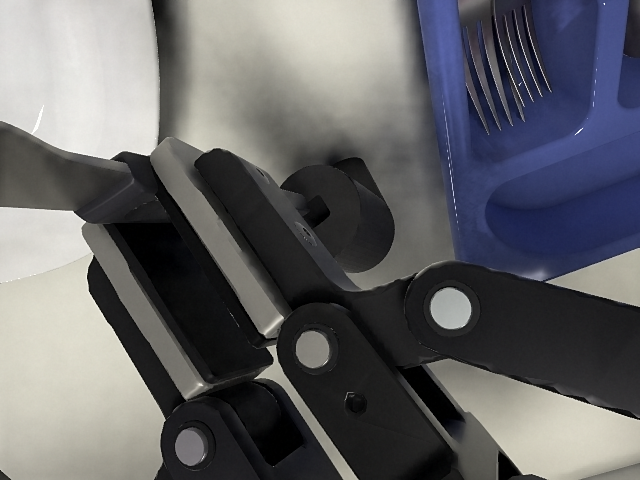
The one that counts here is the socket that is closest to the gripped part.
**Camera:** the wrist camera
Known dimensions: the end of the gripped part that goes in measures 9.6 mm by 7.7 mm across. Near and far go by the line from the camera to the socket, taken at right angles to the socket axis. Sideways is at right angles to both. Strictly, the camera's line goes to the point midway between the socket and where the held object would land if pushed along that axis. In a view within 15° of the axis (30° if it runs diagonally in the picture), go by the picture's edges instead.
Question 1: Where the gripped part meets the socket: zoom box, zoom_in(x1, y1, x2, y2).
zoom_in(260, 150, 360, 250)
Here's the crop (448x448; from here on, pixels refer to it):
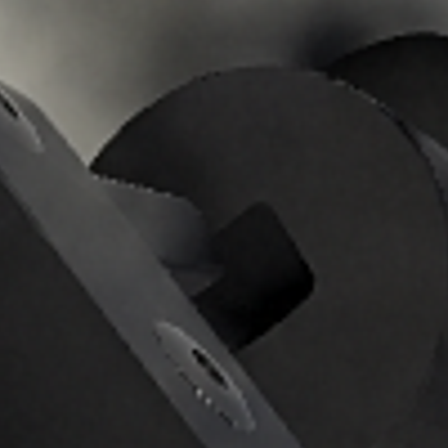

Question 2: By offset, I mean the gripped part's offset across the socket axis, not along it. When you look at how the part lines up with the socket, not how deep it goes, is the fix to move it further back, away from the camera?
No

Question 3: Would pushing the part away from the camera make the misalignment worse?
Yes

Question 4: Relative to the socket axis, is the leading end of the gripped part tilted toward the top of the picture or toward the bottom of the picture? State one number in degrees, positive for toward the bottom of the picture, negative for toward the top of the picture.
-4

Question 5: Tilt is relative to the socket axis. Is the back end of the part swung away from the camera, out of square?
No

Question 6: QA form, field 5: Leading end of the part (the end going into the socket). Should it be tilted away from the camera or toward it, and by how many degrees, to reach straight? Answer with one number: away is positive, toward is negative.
-15°

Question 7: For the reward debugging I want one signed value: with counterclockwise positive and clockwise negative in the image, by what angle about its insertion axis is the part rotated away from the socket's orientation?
-6°
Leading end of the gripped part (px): (168, 260)
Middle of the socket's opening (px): (239, 284)
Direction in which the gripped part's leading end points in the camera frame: [0.22, -0.03, 0.98]
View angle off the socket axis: 27°
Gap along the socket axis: 10 mm
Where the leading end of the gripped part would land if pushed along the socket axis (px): (221, 283)
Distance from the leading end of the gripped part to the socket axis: 2 mm
